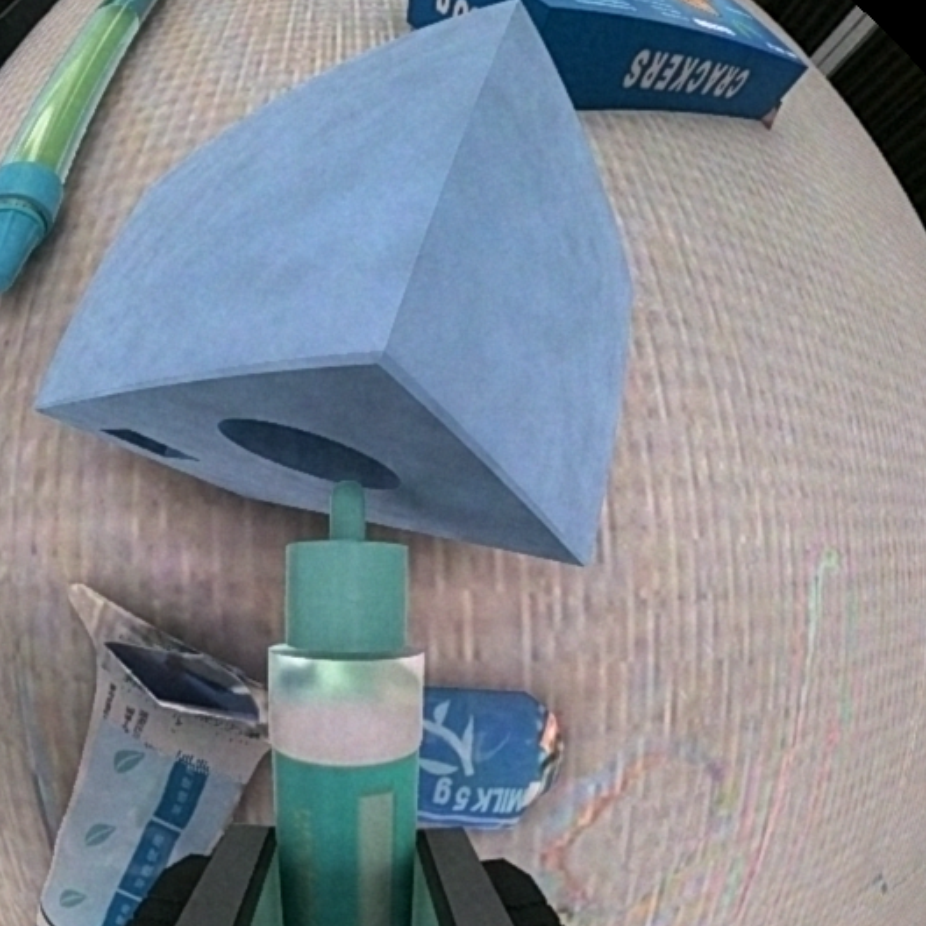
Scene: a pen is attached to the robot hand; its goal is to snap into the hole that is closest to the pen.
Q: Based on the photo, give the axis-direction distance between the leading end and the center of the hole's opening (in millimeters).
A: 1.1 mm
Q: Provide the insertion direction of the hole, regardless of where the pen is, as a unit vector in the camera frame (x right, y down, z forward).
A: [0.29, -0.95, 0.09]
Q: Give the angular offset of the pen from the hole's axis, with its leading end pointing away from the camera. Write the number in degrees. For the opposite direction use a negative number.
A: 3.3
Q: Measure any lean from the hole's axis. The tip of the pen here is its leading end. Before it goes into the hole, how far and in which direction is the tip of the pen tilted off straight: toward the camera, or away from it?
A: 3.3° away from the camera
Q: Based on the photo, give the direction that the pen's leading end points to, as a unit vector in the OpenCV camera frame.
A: [0.01, -0.99, 0.10]
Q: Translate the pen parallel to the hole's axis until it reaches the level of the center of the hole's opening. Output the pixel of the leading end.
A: [351, 470]
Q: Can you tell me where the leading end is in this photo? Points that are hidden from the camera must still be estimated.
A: [348, 479]
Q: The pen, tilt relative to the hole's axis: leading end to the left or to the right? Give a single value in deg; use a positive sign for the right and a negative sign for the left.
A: -15.7
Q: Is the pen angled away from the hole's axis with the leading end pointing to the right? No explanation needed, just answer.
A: No
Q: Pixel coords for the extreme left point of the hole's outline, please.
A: [218, 429]
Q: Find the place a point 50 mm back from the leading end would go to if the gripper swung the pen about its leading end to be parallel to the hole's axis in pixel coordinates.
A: [239, 861]
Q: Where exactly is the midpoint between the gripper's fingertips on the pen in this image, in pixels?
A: [346, 913]
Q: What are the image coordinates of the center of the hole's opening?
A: [308, 457]
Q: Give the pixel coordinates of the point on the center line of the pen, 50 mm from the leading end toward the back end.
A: [347, 883]
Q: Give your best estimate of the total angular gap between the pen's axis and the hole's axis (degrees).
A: 16.1°
